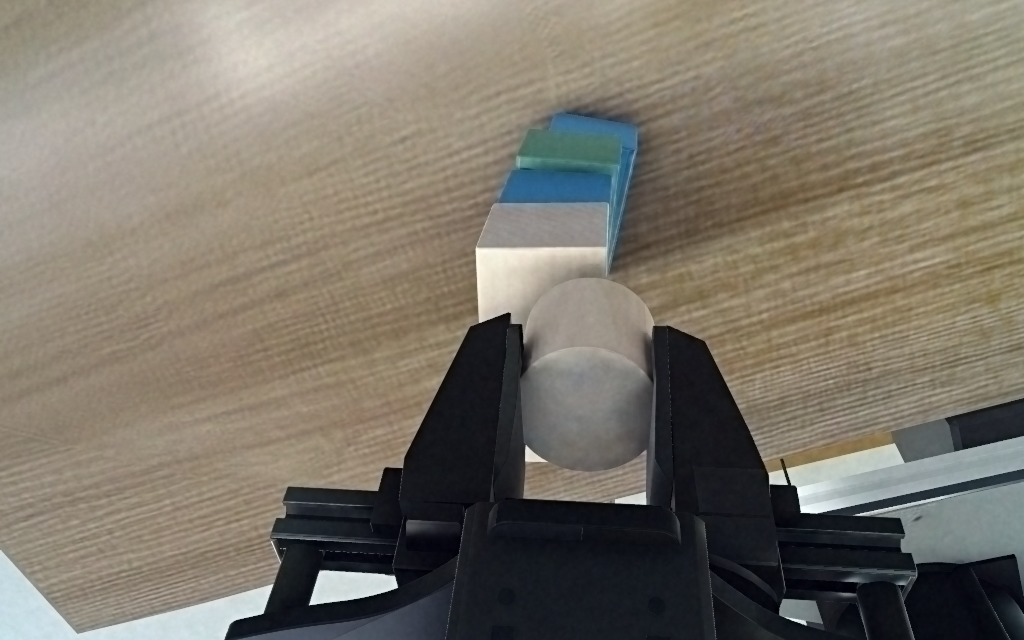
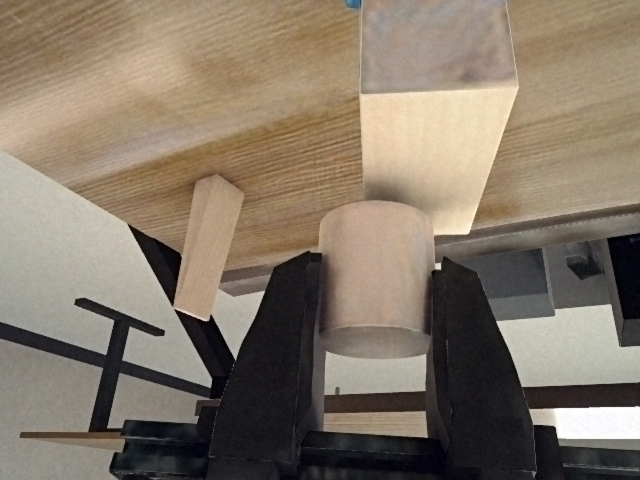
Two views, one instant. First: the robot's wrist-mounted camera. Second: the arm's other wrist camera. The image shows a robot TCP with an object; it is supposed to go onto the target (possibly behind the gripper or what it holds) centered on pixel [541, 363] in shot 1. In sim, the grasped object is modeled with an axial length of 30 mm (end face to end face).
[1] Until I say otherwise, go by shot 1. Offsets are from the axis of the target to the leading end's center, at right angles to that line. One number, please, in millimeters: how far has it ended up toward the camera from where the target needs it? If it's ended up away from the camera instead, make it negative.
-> +13.0 mm
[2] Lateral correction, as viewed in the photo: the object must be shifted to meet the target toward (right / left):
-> Left
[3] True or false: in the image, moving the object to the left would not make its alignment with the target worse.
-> True
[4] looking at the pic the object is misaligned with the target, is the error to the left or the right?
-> to the right
